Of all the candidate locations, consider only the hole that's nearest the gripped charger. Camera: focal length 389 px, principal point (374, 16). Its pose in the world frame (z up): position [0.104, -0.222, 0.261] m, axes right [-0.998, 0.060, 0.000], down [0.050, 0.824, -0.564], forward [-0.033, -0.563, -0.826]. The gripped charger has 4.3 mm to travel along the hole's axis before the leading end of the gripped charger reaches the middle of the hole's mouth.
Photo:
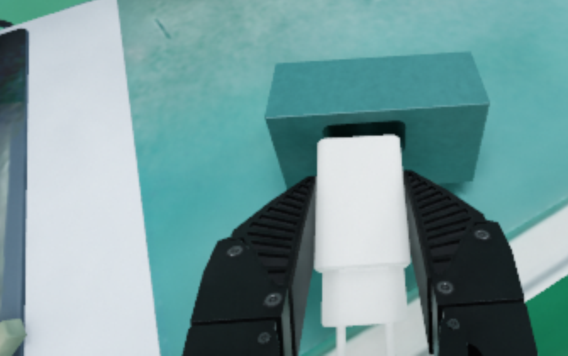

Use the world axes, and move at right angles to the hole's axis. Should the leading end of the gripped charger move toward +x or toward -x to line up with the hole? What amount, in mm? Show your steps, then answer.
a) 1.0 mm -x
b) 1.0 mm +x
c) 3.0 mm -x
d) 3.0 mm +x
Move to the right ≈ 3.1 mm, along [-1.00, 0.01, -0.02]
Move further from the camera ≈ 2.9 mm, along [0.02, 0.33, -0.94]
x: 3.1 × -1.0 + 2.9 × 0.02 = -3.0 mm
Final answer: c
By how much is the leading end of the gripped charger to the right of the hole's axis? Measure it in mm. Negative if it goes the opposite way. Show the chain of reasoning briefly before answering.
Leading end at (359, 143), hole at (365, 139)
Gap along the axis ≈ 4.3 mm
Pushed straight in, it lands at (358, 136)
Its miss has a component of 6.2 px to the left
Scale that way ≈ 1.97 px/mm
Offset = 6.2 / 1.97 = 3.1 mm
Final answer: -3.1
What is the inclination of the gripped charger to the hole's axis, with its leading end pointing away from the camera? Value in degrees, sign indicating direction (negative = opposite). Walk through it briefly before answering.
If it were straight, the gripped charger would be seen about 55° from end-on
It's seen about 73° from end-on
Its back end leans 73 - 55 = 18° further from the camera, so its leading end points nearer to the camera
Final answer: -18
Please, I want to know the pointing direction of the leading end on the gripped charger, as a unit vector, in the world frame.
[0.00, -1.00, -0.02]
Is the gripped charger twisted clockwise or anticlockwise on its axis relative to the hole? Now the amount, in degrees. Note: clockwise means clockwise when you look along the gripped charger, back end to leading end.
Clockwise, 1°
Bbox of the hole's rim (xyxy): [321, 119, 406, 158]
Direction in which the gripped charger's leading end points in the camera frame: [-0.06, -0.81, 0.58]
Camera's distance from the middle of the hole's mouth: 20.8 cm
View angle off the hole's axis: 54°
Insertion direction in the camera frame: [-0.06, -0.59, 0.80]
